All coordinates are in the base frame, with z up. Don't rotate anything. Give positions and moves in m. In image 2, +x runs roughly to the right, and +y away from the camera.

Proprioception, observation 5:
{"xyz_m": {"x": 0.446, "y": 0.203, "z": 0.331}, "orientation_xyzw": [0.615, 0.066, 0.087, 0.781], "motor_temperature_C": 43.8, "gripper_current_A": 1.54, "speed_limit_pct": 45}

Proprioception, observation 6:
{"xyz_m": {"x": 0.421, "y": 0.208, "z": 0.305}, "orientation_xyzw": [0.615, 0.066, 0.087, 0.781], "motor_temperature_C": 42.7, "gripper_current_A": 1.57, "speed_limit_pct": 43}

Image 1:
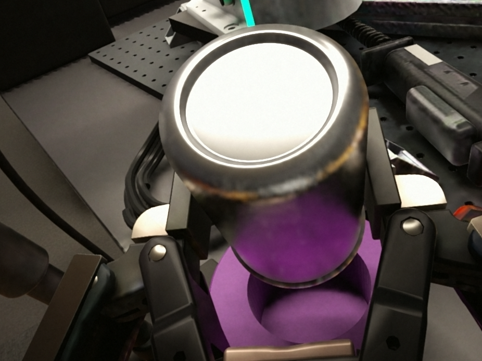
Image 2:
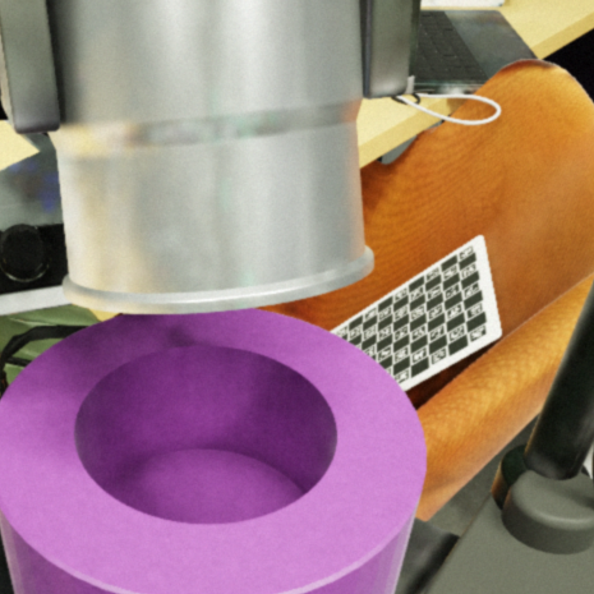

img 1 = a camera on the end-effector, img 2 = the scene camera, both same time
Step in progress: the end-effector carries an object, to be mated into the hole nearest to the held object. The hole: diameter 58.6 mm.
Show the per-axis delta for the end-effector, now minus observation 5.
{"x": -0.025, "y": 0.005, "z": -0.026}

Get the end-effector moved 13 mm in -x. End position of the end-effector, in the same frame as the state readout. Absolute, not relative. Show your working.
Now at {"x": 0.421, "y": 0.208, "z": 0.305}
Move by {"x": -0.013, "y": 0.000, "z": 0.000}
x: 0.421 - 0.013 = 0.408
y: 0.208 + 0.000 = 0.208
z: 0.305 + 0.000 = 0.305
Answer: {"x": 0.408, "y": 0.208, "z": 0.305}

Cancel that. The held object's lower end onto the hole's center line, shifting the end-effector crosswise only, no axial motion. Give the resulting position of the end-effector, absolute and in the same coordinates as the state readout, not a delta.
{"x": 0.420, "y": 0.212, "z": 0.305}
